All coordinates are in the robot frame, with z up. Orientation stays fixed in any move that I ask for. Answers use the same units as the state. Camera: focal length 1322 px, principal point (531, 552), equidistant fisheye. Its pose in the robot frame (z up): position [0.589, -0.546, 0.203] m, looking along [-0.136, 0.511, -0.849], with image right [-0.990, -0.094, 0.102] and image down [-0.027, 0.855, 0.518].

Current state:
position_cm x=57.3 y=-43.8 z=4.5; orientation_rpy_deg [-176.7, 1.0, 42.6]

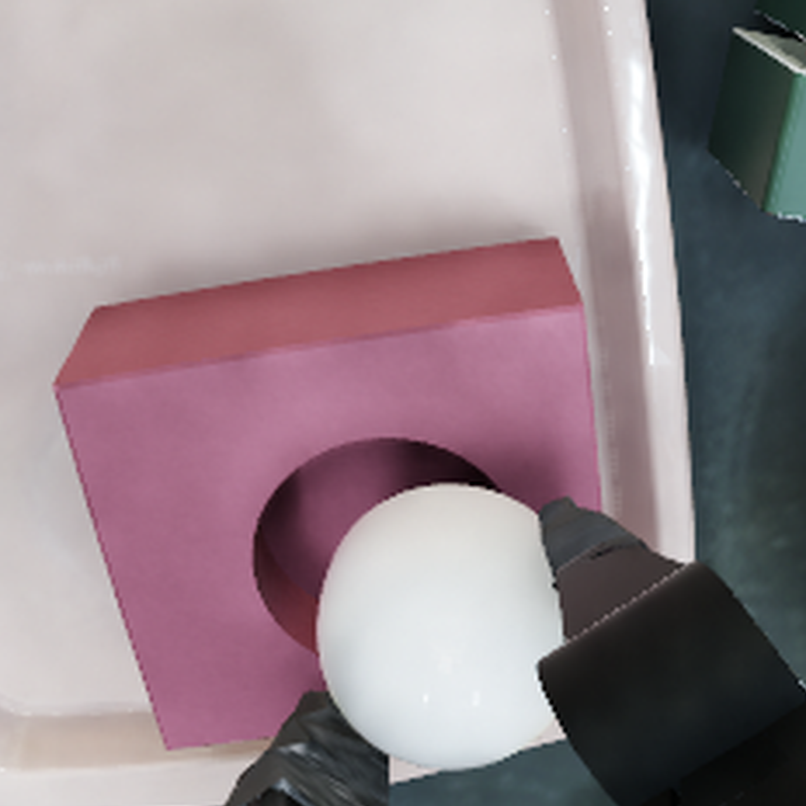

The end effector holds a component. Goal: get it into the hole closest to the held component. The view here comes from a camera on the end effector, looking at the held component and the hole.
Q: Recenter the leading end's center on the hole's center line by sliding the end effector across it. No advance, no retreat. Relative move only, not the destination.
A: x=1.0 y=-0.3 z=0.0

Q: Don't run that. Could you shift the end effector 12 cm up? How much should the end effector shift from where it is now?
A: x=0.0 y=0.0 z=12.0
